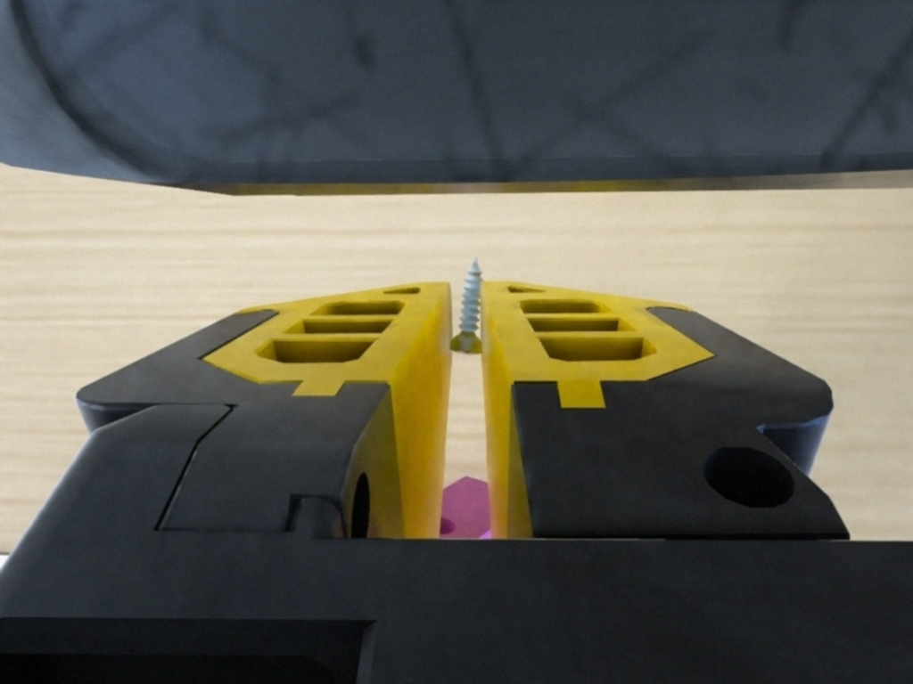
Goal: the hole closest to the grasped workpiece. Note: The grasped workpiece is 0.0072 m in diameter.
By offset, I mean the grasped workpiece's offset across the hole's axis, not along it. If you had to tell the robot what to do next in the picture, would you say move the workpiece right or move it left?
I'd say move it left.
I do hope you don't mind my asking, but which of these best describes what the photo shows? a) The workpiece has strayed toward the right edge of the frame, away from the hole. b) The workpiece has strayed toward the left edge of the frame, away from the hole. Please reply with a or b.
a
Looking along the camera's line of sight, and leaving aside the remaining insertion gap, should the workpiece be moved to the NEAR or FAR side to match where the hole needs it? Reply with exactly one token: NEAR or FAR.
FAR
